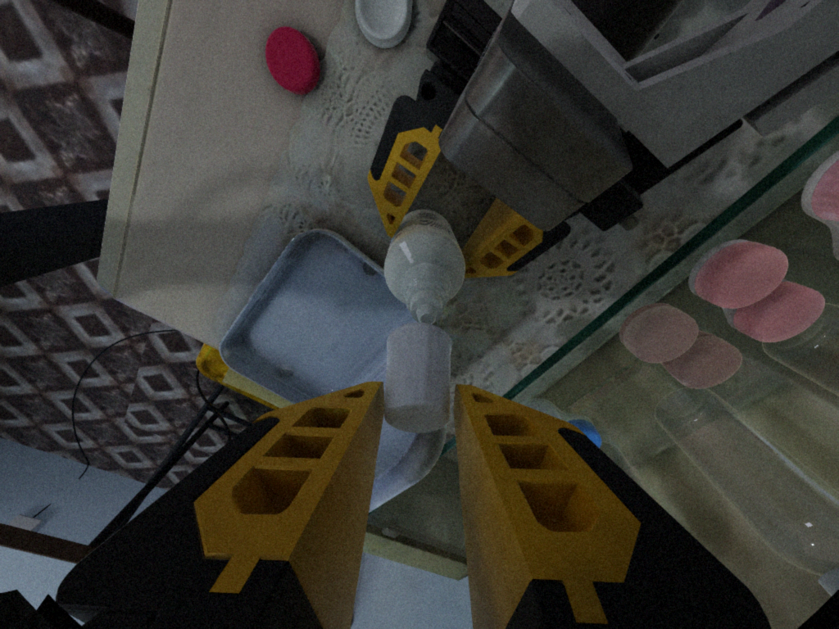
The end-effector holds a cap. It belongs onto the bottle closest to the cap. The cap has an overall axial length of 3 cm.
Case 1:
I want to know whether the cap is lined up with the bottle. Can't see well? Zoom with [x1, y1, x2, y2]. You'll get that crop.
[340, 270, 480, 410]
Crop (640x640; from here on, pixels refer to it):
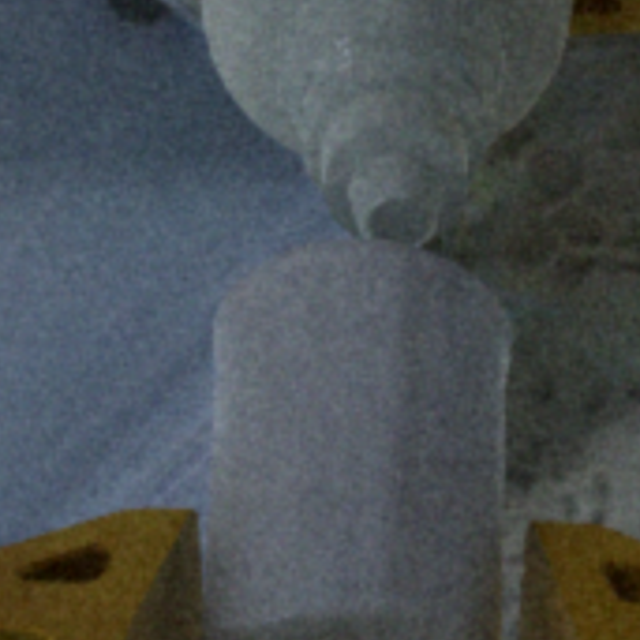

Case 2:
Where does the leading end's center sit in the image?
[362, 339]

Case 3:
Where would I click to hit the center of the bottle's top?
[397, 224]

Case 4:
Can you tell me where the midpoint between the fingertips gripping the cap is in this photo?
[355, 566]

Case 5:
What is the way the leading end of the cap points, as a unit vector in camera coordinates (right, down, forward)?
[0.03, -0.69, 0.72]

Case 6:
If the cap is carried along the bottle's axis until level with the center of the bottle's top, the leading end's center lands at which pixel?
[362, 303]

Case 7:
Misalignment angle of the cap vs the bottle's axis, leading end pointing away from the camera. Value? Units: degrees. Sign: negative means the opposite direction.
-14

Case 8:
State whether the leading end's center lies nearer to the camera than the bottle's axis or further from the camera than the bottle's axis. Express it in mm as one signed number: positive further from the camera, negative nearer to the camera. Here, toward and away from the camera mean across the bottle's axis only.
8
